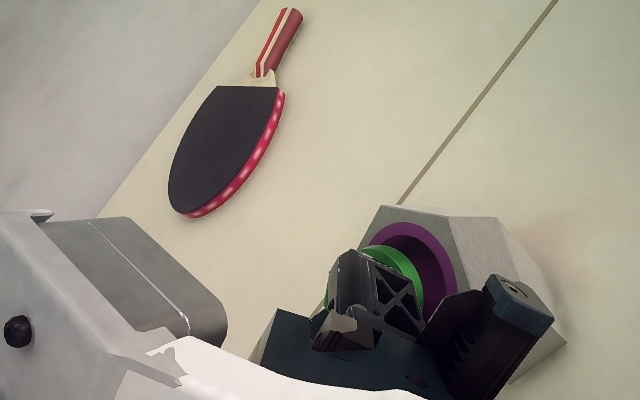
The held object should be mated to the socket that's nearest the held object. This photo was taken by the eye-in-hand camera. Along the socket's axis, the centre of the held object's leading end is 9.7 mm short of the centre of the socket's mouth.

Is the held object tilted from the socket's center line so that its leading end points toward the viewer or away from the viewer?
Away
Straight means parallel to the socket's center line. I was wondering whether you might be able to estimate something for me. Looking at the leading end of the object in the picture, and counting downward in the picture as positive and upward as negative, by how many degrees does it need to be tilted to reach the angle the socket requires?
-3°
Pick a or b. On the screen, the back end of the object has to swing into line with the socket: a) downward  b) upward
a
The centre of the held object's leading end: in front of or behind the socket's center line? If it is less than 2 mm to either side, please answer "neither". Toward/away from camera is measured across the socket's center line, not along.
Behind
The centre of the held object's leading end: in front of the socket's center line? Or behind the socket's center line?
Behind
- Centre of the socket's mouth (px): (403, 287)
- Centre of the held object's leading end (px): (378, 296)
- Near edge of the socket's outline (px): (444, 281)
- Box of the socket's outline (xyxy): [368, 235, 445, 341]
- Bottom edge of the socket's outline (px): (412, 341)
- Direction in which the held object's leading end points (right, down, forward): [0.67, 0.12, 0.74]
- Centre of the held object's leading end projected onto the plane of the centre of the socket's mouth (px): (395, 294)
